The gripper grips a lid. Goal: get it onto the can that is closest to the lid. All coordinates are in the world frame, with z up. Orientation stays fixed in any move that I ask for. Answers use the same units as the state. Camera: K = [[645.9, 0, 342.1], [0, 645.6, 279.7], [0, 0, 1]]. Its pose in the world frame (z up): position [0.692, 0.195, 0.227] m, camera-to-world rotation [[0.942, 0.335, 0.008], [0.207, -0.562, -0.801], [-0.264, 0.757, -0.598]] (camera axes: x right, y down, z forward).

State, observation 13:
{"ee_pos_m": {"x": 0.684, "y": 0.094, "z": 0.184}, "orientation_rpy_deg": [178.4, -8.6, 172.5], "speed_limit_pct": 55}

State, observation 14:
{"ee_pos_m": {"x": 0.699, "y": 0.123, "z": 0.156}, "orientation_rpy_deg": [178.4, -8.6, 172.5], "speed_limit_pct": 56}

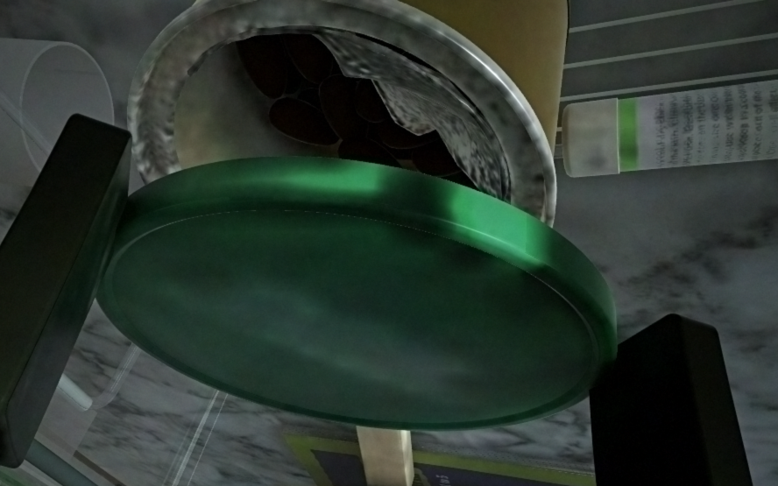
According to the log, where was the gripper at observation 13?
{"x": 0.684, "y": 0.094, "z": 0.184}
